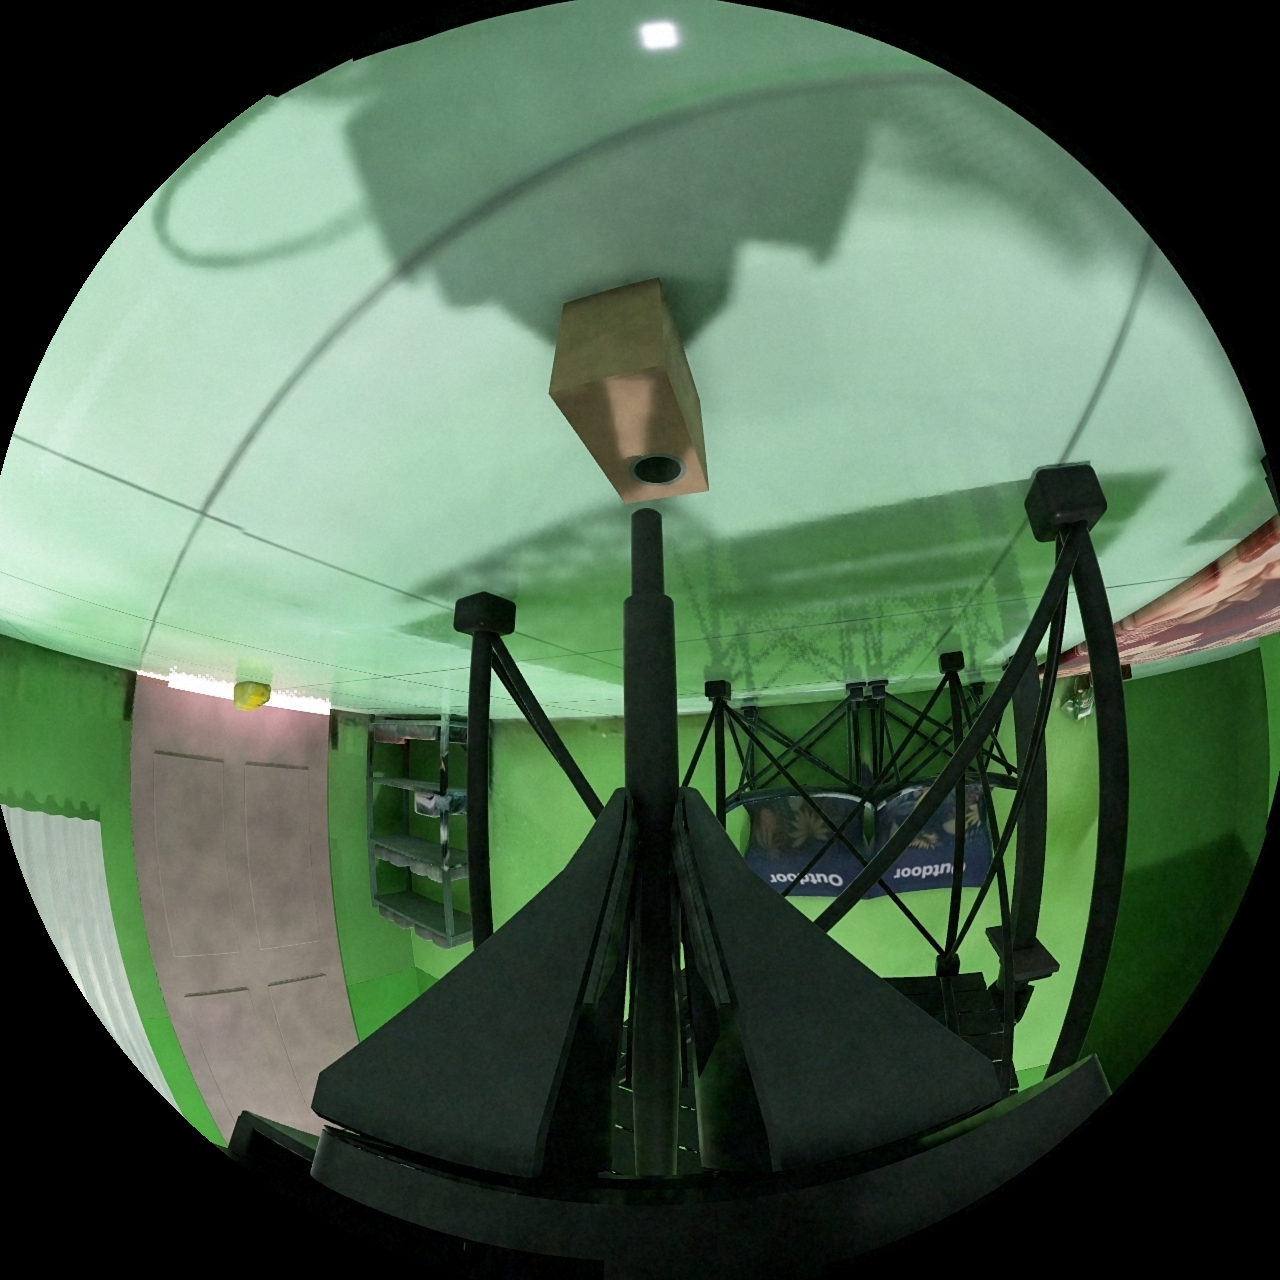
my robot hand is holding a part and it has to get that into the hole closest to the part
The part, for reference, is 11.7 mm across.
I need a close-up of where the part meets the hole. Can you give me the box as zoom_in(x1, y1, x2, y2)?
zoom_in(520, 410, 790, 680)
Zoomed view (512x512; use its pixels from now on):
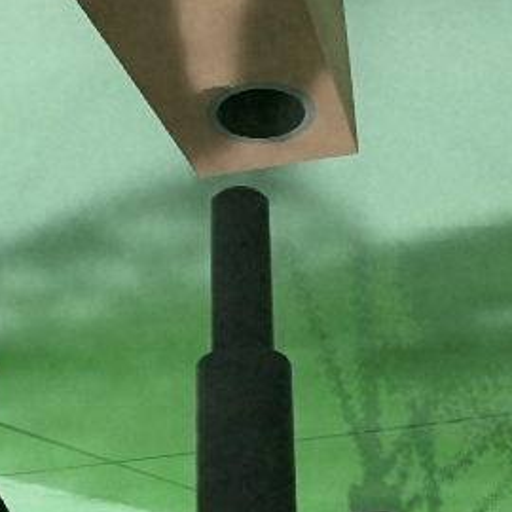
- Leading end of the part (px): (239,198)
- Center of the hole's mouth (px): (260,114)
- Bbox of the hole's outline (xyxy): [216, 88, 305, 138]
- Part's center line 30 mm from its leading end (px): (244,419)
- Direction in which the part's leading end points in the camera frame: [-0.02, -0.97, 0.23]
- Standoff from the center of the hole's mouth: 1.56 cm
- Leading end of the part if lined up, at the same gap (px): (263,208)
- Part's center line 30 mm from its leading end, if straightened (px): (242,419)
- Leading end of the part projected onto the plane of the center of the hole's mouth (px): (237,102)
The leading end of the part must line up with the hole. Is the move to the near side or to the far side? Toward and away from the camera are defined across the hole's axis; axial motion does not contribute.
Far side
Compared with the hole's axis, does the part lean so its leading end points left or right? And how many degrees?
0°
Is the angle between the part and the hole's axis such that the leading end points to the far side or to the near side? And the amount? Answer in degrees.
0°
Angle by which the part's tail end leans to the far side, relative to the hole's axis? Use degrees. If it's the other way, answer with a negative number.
0
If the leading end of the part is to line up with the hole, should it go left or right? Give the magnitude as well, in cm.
Right, 0.32 cm
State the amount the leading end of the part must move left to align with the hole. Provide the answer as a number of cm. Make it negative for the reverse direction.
-0.32
